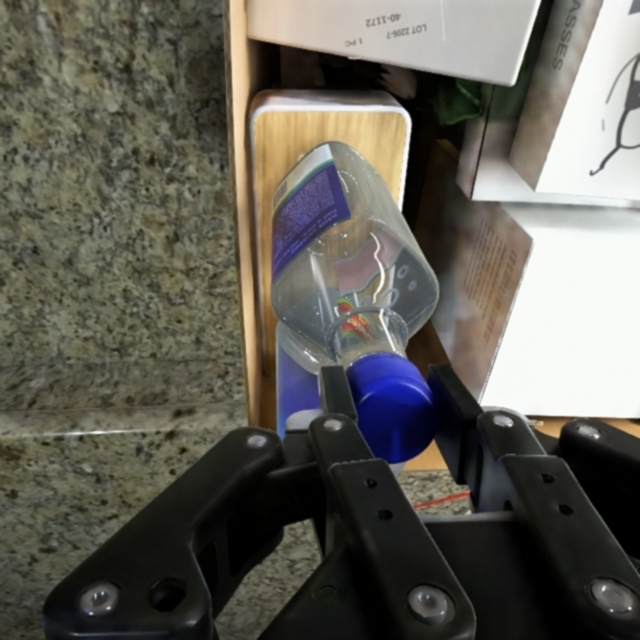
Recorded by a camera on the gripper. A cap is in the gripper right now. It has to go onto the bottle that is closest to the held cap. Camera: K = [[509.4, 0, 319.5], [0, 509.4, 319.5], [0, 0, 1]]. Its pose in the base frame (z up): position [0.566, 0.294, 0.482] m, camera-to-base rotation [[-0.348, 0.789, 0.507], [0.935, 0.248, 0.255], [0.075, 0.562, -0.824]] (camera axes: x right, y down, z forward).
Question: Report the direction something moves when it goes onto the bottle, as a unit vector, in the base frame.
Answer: [0.00, 0.00, -1.00]
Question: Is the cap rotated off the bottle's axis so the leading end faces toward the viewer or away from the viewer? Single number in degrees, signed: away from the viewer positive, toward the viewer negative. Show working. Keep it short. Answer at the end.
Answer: If it were straight, the cap would be seen about 44° from end-on
It's seen about 27° from end-on
Its back end leans 44 - 27 = 17° toward the viewer, so its leading end points away from the viewer
=> 17
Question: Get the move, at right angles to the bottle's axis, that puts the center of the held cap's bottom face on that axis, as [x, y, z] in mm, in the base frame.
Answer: [-1.3, -1.1, 0.0]
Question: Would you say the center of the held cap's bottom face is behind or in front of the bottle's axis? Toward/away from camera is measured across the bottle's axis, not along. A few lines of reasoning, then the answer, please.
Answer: Leading end at (380, 394), bottle at (375, 376)
Gap along the axis ≈ 7.3 mm
Pushed straight on, it lands at (377, 380)
Its miss has a component of 3.6 px away from the viewer
Scale that way ≈ 2.12 px/mm
Offset = 3.6 / 2.12 = 1.7 mm
=> behind
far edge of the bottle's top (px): (381, 402)
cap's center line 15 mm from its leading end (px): (388, 414)
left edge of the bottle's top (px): (340, 385)
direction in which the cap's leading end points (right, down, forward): [-0.06, -0.29, 0.96]
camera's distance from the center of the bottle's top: 18.2 cm
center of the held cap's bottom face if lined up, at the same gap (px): (379, 390)
